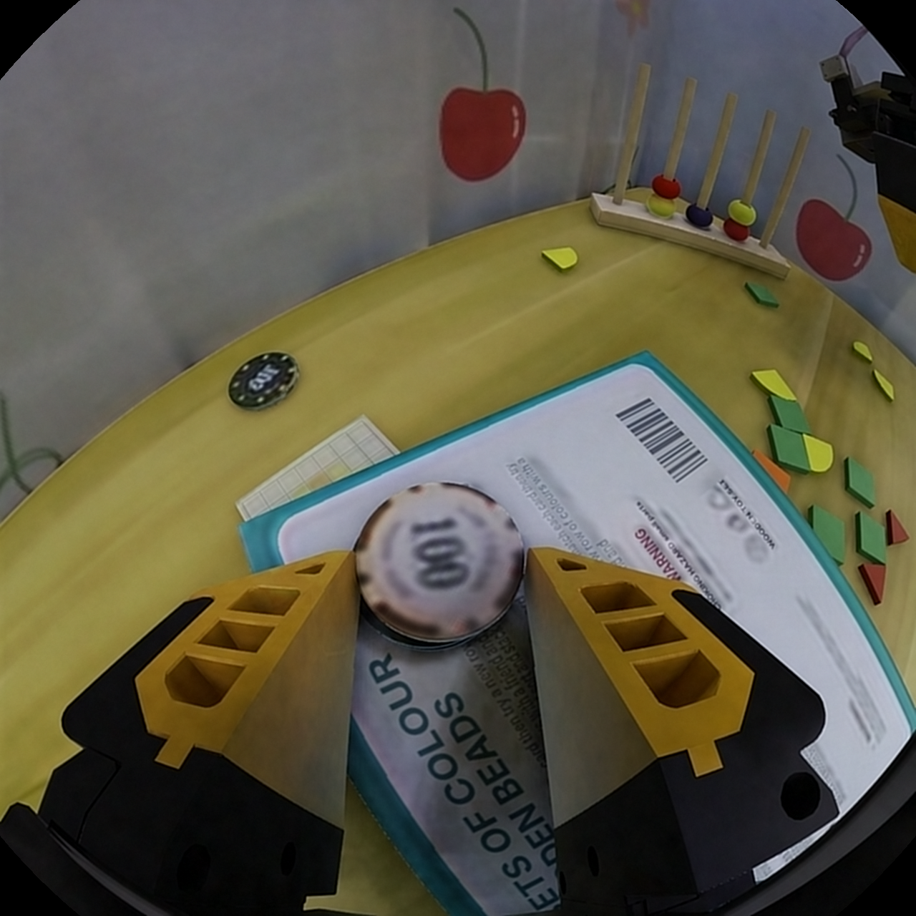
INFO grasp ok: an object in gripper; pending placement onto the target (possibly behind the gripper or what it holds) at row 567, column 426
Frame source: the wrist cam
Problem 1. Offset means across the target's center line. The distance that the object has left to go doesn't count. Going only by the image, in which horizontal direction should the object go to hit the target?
Leftward
